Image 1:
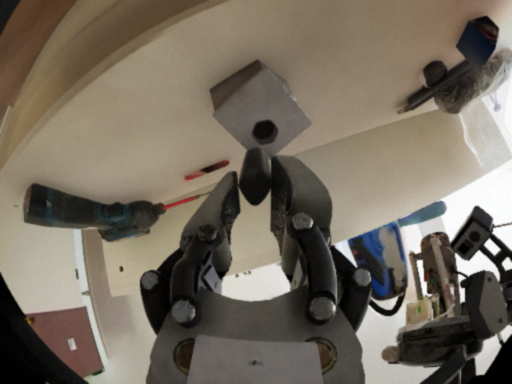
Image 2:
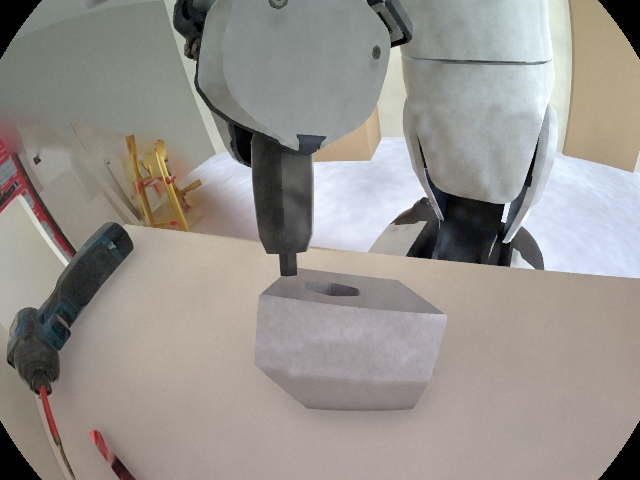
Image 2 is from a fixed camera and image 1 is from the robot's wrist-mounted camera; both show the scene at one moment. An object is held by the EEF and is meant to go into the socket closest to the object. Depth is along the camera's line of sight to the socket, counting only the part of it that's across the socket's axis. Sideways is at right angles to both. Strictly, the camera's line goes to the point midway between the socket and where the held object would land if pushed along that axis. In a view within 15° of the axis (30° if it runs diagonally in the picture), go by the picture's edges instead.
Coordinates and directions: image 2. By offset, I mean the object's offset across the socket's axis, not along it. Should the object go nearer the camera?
No
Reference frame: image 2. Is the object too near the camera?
Yes
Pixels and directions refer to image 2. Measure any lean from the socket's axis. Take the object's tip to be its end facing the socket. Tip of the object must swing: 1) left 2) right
1
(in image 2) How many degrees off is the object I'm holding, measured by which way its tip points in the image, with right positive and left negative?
10°
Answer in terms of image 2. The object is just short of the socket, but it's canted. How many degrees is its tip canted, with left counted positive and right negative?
-10°
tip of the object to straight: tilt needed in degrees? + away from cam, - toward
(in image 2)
-2°
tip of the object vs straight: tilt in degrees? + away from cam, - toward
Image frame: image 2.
+2°
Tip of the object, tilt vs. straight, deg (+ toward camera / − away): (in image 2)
-2°
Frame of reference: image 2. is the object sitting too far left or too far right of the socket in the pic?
too far left
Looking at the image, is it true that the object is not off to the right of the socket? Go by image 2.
Yes
